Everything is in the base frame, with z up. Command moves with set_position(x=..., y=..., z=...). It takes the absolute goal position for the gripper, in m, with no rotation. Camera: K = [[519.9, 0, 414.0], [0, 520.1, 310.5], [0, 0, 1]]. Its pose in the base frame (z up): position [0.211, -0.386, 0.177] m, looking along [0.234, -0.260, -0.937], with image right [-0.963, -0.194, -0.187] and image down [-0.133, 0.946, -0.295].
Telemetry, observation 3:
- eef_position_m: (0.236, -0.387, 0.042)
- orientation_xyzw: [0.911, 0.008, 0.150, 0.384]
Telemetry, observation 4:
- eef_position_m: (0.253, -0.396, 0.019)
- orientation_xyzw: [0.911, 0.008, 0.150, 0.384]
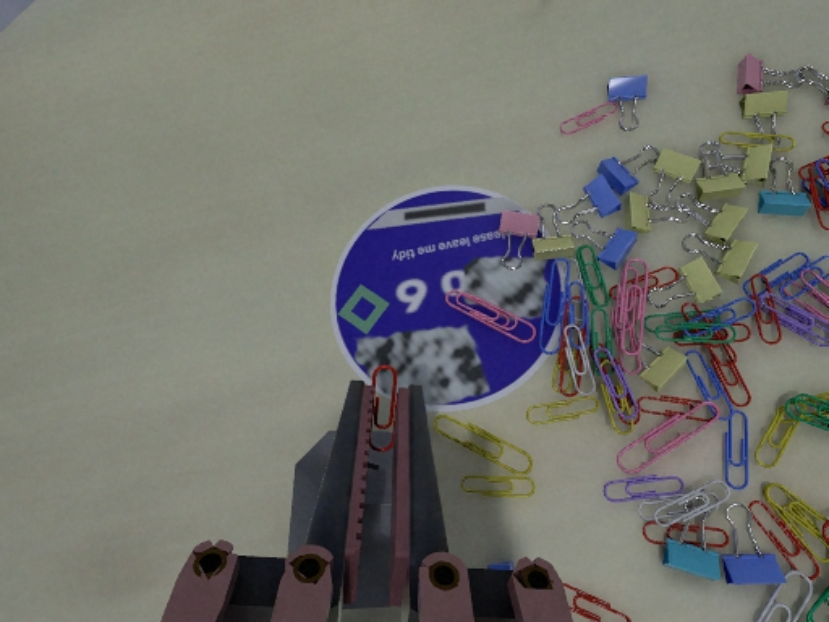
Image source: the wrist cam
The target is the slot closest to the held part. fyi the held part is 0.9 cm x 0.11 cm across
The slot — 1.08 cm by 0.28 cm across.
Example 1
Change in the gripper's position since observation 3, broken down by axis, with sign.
(0.017, -0.009, -0.023)
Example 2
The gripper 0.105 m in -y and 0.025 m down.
set_position(x=0.253, y=-0.501, z=-0.006)
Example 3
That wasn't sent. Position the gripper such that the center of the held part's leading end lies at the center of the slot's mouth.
set_position(x=0.262, y=-0.391, z=0.003)
